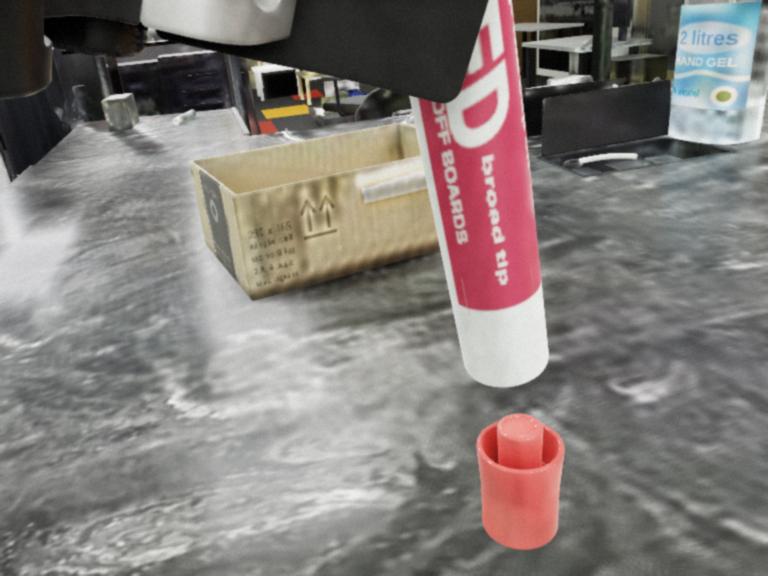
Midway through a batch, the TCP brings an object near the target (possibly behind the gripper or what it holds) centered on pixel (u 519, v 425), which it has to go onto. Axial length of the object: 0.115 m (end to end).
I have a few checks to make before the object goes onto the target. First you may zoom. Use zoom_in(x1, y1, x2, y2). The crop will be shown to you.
zoom_in(310, 190, 640, 520)
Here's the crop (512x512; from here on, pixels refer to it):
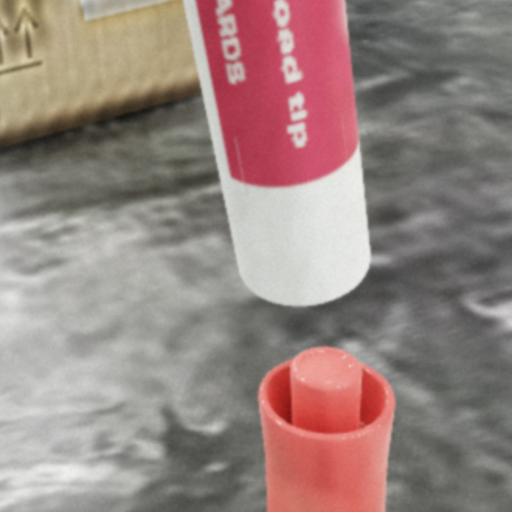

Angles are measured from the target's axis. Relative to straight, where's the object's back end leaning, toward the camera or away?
It's leaning toward the camera.

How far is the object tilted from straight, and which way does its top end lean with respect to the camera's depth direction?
10.4 degrees, top end toward the camera

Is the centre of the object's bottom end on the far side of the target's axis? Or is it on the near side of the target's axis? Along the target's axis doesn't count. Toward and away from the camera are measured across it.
near side

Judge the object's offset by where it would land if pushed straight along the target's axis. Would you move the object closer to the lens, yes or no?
No

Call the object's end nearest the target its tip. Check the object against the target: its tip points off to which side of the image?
Right

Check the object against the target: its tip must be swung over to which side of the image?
Left

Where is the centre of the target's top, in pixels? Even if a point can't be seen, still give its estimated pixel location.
x=325, y=365

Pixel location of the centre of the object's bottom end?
x=304, y=263

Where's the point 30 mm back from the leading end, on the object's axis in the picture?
x=273, y=66

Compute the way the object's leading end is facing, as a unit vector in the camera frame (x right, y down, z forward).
[0.22, 0.81, 0.54]

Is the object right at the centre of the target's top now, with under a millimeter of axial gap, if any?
no

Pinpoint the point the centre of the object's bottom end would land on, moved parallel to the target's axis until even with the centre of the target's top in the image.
x=304, y=370
